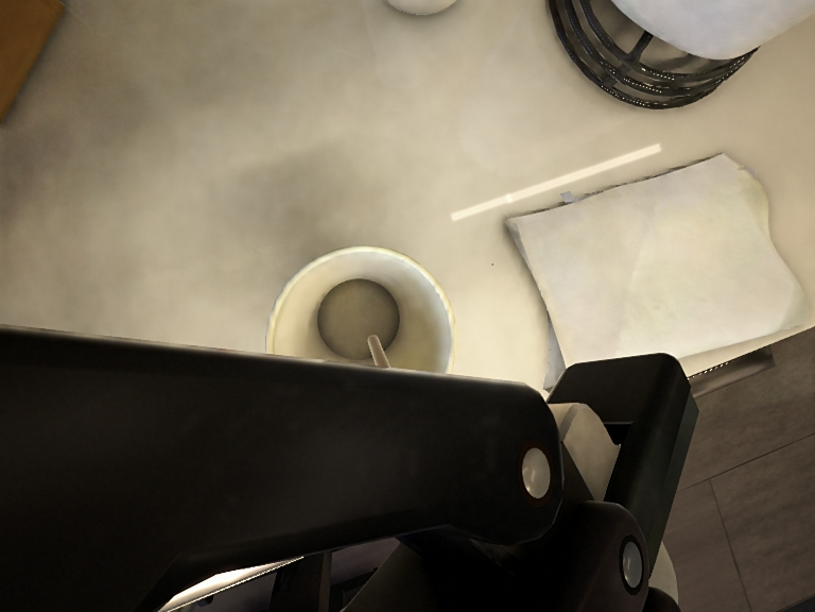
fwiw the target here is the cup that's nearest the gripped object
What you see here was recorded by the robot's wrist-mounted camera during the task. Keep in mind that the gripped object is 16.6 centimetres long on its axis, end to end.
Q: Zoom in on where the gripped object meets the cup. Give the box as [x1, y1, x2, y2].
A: [220, 180, 580, 540]
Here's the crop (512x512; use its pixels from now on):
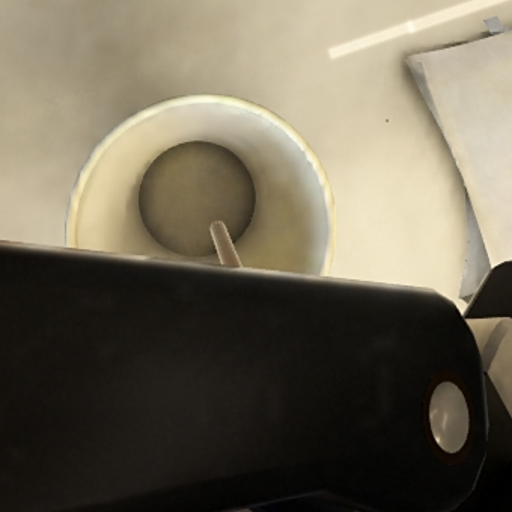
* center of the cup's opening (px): (203, 229)
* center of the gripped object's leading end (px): (217, 227)
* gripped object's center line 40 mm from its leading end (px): (230, 263)
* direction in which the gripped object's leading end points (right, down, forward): [-0.16, -0.17, 0.97]
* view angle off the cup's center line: 7.4°
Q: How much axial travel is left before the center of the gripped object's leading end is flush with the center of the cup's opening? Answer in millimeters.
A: Can't tell exactly from nearly end-on: probably 2 to 25 mm. A look from the side would help.
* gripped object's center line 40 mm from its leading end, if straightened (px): (225, 245)
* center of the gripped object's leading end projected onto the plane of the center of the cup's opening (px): (216, 224)
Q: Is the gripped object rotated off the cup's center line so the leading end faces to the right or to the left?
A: left
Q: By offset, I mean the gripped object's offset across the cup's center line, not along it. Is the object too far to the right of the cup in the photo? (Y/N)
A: Y
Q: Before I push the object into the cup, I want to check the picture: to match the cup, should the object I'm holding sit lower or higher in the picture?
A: lower
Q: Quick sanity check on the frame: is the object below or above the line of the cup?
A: Above
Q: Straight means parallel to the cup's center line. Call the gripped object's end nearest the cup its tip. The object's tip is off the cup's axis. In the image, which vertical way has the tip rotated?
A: Up
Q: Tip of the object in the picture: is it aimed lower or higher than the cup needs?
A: higher
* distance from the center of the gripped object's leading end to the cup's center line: 4.4 mm
